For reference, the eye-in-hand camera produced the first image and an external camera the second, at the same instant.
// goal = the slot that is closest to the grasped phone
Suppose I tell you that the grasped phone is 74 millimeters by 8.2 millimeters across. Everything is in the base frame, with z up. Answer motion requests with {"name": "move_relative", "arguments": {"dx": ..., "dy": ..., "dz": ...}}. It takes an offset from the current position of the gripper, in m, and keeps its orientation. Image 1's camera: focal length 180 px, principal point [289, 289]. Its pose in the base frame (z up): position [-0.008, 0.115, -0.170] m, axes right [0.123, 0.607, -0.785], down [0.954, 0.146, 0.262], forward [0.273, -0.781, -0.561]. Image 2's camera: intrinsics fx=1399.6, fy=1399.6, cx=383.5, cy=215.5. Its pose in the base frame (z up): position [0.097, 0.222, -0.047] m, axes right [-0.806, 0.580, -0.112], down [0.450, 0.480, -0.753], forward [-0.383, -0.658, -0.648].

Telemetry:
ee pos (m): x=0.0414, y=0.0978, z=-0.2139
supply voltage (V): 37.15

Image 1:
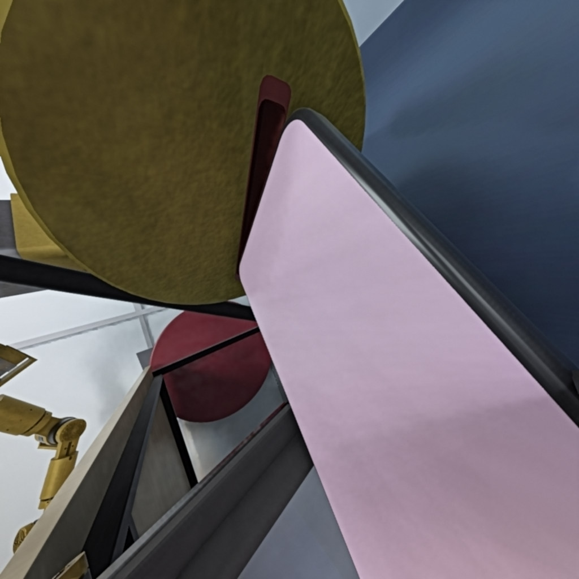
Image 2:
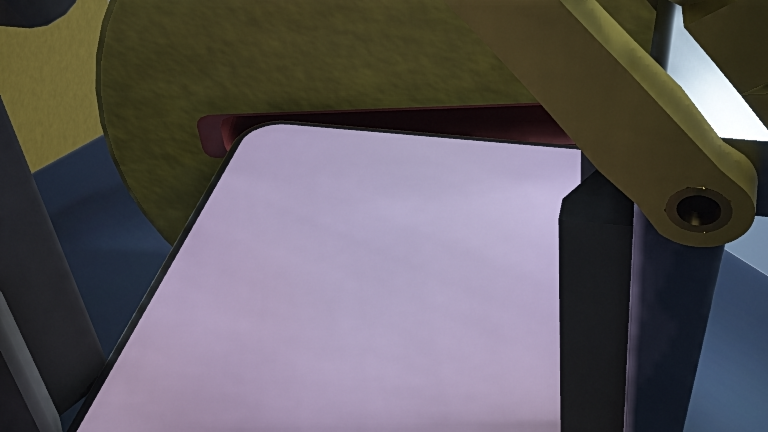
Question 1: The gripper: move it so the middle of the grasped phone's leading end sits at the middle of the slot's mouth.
{"name": "move_relative", "arguments": {"dx": -0.0008, "dy": -0.0081, "dz": -0.0008}}
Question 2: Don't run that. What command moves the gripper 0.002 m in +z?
{"name": "move_relative", "arguments": {"dx": 0.0000, "dy": 0.0000, "dz": 0.0020}}
